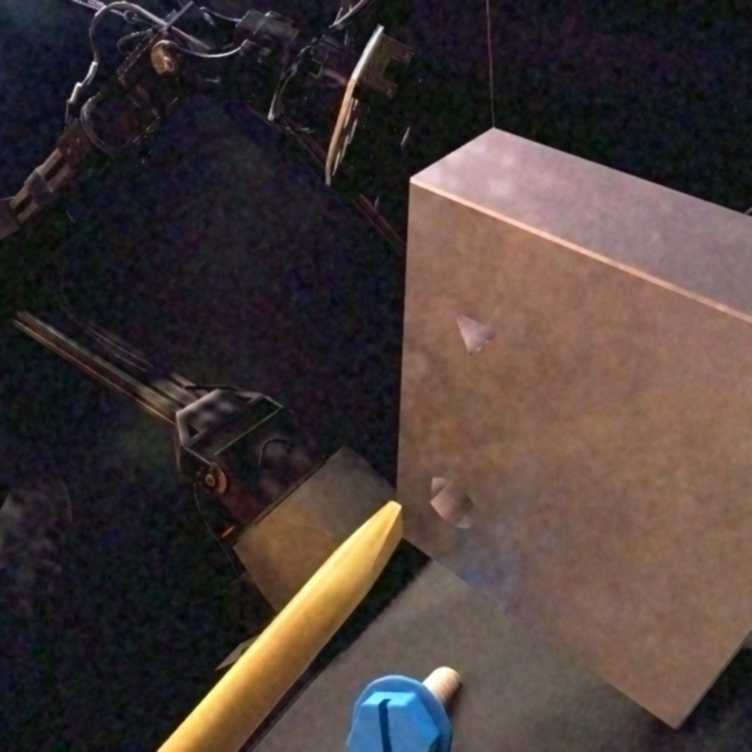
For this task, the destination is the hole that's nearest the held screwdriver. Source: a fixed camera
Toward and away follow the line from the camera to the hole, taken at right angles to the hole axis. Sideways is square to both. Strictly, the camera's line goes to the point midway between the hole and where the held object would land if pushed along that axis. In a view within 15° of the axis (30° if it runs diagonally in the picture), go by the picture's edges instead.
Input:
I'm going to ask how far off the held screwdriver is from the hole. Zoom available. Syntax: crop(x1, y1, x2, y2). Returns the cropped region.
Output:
crop(290, 410, 560, 680)
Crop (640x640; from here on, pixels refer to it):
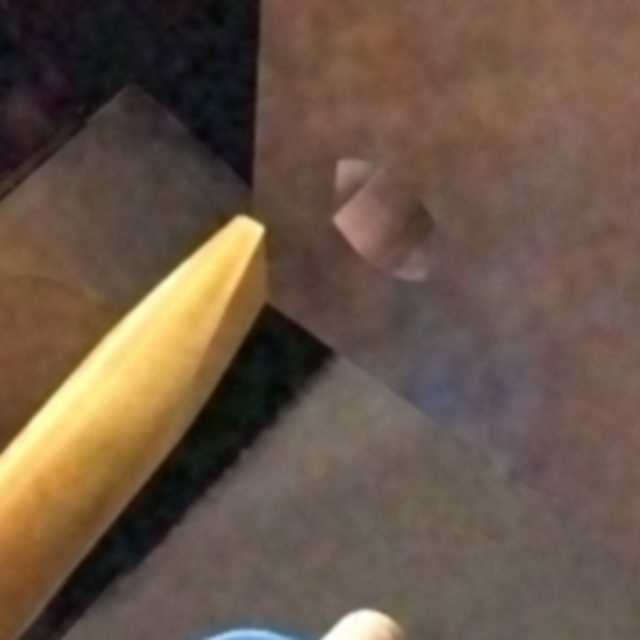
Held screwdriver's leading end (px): (256,253)
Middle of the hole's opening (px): (382,220)
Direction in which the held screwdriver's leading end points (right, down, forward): [0.61, -0.60, 0.51]
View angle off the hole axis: 59 degrees
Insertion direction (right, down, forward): [0.64, -0.53, 0.56]
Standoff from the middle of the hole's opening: 10.5 mm
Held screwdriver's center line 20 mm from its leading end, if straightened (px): (119,392)
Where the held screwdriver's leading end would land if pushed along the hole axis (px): (321,188)
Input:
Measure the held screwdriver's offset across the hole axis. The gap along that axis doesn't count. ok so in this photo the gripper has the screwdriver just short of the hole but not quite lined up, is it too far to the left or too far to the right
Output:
too far to the left
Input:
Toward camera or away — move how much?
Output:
3.8 mm toward the camera.
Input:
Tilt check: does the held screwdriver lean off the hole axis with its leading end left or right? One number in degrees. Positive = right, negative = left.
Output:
-4
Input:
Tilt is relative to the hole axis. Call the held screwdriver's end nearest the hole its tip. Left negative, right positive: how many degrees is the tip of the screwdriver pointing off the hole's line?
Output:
-4°
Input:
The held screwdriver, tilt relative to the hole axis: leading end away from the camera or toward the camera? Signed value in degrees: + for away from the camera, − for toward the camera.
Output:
-4
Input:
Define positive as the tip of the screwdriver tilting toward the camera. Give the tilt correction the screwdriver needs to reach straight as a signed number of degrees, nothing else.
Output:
-4
